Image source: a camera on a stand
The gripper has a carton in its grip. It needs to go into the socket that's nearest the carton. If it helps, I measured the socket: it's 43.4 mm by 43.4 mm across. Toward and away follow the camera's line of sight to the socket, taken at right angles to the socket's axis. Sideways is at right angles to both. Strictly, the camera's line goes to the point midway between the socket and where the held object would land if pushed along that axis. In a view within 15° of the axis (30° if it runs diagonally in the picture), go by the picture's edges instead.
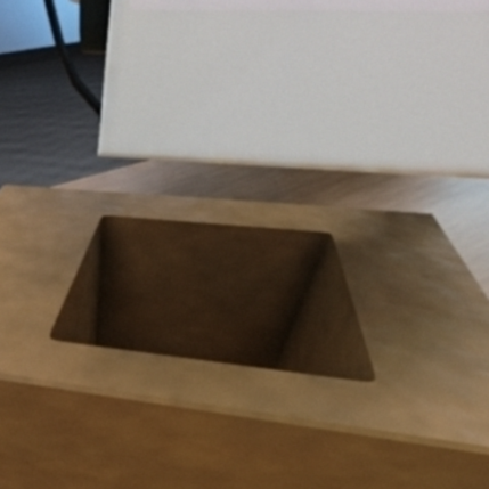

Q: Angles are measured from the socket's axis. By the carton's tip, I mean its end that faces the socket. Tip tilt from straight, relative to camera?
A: 16° toward the camera.
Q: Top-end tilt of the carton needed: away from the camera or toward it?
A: The top end needs tilting 16° toward the camera.
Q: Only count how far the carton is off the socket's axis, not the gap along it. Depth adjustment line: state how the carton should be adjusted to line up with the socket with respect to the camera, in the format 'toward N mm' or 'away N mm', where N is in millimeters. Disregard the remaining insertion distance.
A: toward 3 mm
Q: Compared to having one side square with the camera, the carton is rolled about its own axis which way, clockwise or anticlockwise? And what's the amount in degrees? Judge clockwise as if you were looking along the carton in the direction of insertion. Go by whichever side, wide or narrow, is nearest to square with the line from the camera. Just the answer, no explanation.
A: 8 degrees anticlockwise
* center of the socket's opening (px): (207, 279)
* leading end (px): (267, 162)
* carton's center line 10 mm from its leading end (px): (291, 71)
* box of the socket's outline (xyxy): [46, 214, 377, 383]
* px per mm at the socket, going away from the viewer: 3.1
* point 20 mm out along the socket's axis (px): (240, 140)
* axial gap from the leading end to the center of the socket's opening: 17 mm
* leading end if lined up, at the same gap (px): (234, 166)
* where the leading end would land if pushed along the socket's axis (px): (235, 274)
